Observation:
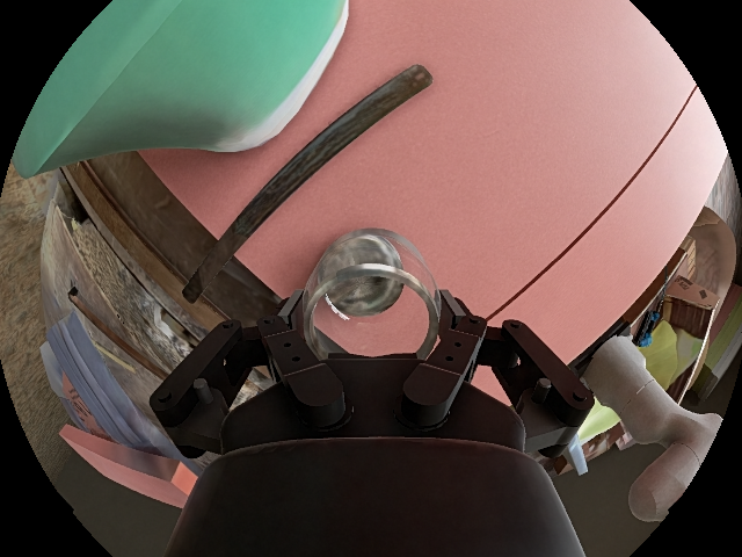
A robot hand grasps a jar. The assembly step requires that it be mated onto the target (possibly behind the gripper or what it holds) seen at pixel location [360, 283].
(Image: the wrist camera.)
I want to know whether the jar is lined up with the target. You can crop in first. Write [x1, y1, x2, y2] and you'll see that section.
[280, 190, 460, 370]
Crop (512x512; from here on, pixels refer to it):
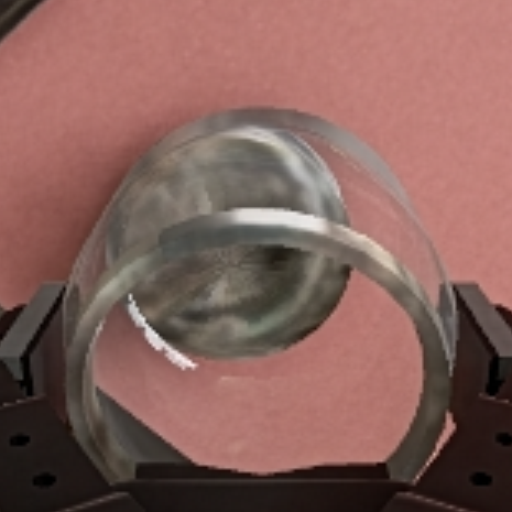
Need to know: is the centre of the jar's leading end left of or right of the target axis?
Right
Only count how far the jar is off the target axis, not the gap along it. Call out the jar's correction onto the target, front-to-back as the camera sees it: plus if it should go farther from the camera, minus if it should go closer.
+12 mm
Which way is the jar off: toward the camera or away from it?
Toward the camera, 12 mm.
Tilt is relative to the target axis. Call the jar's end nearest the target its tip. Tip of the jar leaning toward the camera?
No
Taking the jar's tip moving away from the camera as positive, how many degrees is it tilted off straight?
3°
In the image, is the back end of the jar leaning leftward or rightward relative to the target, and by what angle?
Leftward, 2°
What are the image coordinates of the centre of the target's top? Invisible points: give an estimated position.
(227, 265)
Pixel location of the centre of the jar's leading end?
(261, 259)
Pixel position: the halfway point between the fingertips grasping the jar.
(260, 323)
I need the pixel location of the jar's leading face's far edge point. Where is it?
(258, 383)
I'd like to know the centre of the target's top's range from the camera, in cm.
20.3 cm
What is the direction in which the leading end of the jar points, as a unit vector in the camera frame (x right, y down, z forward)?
[0.01, -0.38, 0.92]
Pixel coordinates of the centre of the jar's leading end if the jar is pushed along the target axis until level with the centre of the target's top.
(259, 226)
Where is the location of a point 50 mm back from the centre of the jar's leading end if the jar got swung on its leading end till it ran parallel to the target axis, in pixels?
(265, 380)
